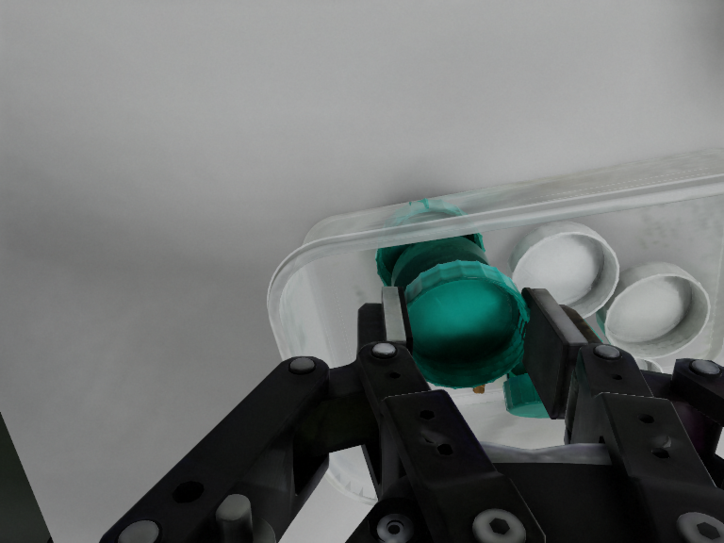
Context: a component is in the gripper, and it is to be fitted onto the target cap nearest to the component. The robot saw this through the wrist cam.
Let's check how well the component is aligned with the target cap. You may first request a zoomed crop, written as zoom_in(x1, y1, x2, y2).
zoom_in(340, 160, 600, 420)
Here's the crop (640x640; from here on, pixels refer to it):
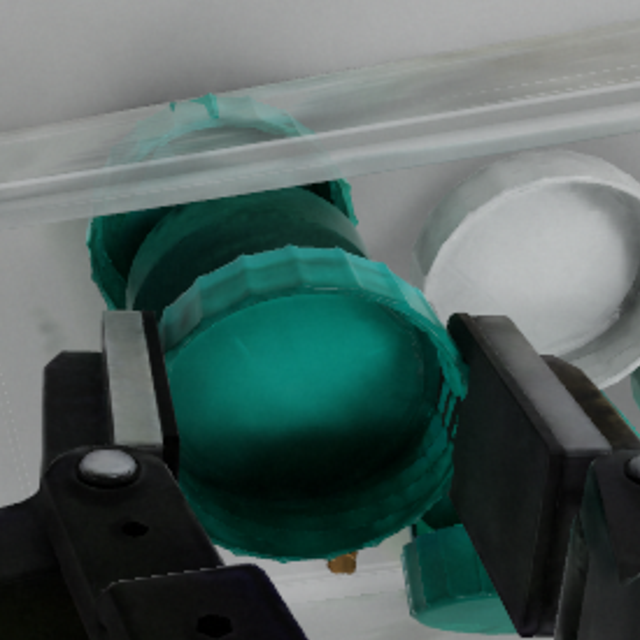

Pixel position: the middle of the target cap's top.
[258, 330]

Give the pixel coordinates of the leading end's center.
[290, 379]

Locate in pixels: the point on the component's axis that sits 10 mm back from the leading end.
[303, 423]

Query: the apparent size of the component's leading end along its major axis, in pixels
313

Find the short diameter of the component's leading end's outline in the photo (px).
258

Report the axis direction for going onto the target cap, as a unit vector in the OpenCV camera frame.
[0.02, -0.46, 0.89]

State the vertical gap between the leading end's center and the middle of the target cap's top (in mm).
23.2

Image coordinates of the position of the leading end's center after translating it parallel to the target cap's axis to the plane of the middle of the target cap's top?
[268, 293]

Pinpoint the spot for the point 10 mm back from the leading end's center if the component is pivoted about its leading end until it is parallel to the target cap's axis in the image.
[302, 422]

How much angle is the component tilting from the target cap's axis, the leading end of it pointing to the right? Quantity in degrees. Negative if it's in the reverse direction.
-1

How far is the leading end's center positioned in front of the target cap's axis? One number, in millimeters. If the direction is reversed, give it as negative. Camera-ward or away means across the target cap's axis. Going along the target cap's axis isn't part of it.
5.7

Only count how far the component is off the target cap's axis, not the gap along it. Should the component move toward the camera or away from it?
away

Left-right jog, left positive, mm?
2.7 mm

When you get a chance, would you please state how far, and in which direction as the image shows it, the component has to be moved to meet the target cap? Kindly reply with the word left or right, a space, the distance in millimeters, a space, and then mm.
left 2.7 mm
